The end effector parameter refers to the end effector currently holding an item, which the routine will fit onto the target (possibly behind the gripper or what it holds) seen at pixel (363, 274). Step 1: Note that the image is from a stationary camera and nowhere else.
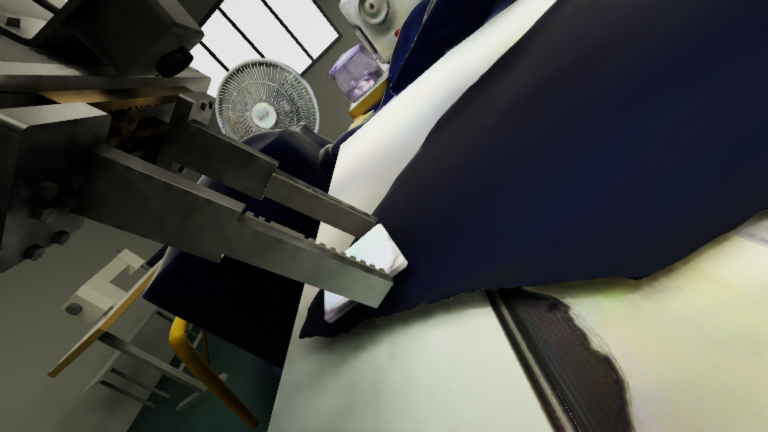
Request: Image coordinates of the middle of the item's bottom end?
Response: (362, 269)
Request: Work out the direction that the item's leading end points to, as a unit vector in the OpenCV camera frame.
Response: [0.64, 0.66, 0.39]
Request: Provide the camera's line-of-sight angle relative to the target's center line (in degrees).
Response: 62 deg
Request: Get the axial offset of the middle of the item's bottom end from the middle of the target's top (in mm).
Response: 3.0 mm
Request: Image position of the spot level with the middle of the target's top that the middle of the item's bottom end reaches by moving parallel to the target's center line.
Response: (366, 273)
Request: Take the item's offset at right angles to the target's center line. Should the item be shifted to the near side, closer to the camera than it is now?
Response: No
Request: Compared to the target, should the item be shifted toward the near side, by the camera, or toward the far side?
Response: Toward the far side, 1.8 mm.
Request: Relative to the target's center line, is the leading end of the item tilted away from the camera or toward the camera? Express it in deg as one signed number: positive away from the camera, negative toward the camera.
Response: 0
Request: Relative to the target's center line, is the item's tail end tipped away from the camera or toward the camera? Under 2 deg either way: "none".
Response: none
